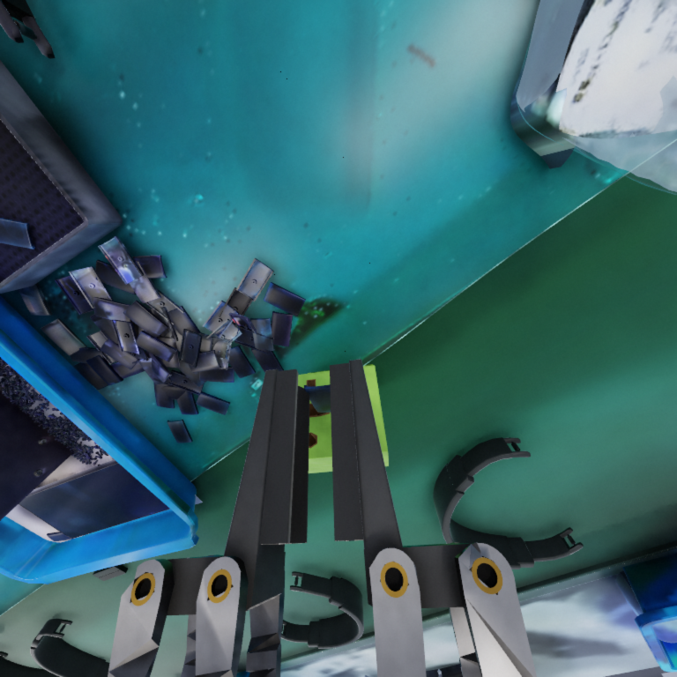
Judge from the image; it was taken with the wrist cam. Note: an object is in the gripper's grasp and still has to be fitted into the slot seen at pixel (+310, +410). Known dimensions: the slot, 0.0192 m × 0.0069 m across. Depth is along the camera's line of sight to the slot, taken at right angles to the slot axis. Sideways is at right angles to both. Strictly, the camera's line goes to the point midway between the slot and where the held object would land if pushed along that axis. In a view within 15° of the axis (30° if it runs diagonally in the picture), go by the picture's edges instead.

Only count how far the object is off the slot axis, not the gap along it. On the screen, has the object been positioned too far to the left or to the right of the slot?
It has been positioned too far to the right.
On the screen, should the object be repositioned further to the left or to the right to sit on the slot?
It should be repositioned further to the left.
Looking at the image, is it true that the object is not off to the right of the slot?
No
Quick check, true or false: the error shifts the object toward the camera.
True
